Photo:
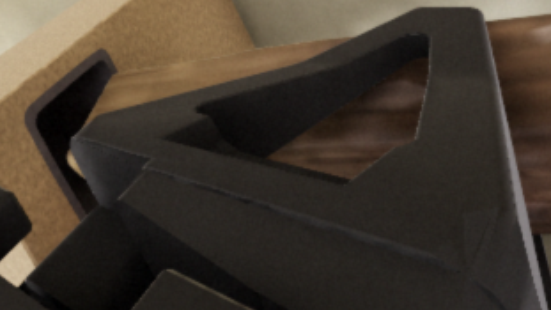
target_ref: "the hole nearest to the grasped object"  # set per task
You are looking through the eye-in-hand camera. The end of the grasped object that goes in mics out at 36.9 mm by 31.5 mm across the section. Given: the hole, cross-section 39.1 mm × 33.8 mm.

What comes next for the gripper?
Tilt the grasped object's back end 4° up in the image, pivoting on its leading end. Twist it 18° clockwise, as seen from its back end. Shift the grasped object 0.0039 m up in the image and 0.0022 m toward the camera. Then push it straight in.

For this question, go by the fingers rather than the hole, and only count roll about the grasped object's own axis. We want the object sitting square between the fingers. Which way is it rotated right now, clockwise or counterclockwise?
Right now it's rotated counterclockwise, by 13°.
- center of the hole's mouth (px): [100, 140]
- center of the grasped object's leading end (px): [122, 150]
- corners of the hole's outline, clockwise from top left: [30, 118], [103, 55], [157, 157], [97, 236]
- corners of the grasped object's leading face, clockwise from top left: [110, 70], [171, 143], [134, 234], [60, 159]
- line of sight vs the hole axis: 44°
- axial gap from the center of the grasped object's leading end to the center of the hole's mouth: 0.0063 m
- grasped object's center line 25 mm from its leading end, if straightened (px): [188, 139]
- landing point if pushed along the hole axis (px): [106, 152]
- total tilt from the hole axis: 4°
